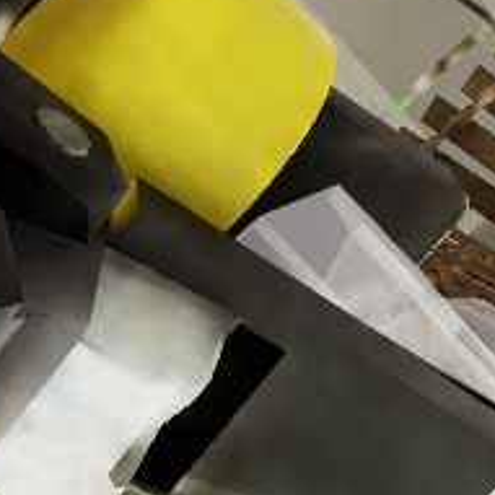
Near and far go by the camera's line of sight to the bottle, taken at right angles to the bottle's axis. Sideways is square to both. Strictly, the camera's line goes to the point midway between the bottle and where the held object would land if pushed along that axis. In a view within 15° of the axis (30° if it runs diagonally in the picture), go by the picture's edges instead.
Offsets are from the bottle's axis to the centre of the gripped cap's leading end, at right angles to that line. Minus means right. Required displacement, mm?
4.5 mm
